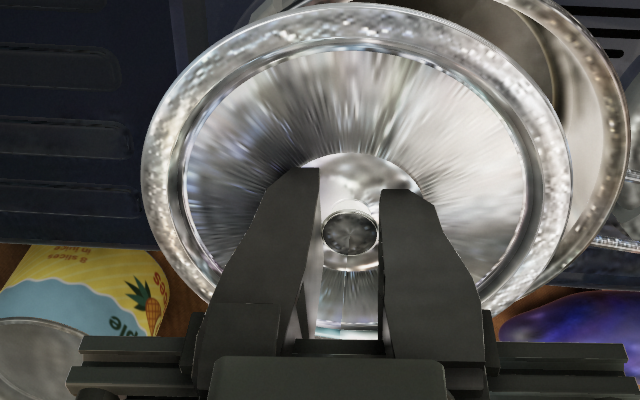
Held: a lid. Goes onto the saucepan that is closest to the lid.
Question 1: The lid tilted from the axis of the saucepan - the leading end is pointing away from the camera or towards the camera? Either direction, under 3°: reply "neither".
neither
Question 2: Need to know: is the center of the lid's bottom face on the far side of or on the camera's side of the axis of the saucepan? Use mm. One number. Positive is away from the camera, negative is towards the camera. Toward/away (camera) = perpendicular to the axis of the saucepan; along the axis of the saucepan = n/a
5.7
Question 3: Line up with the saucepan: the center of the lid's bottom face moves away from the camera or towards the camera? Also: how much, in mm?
5.7 mm towards
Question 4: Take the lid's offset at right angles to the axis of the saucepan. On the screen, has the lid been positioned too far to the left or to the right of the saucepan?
It has been positioned too far to the left.
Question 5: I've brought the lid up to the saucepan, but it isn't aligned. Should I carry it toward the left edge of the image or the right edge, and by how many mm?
The right edge, 13.7 mm
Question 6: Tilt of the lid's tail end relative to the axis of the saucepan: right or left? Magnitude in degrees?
0.7° left
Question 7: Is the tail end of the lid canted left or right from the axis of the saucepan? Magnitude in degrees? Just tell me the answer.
0.7° left
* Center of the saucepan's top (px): (408,183)
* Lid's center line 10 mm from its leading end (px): (349,233)
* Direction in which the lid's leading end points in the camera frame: [0.07, -0.59, 0.80]
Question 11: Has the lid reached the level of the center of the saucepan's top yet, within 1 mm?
Yes
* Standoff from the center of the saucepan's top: 0.9 mm
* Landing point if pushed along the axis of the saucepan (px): (351,204)
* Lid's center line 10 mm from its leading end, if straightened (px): (350,233)
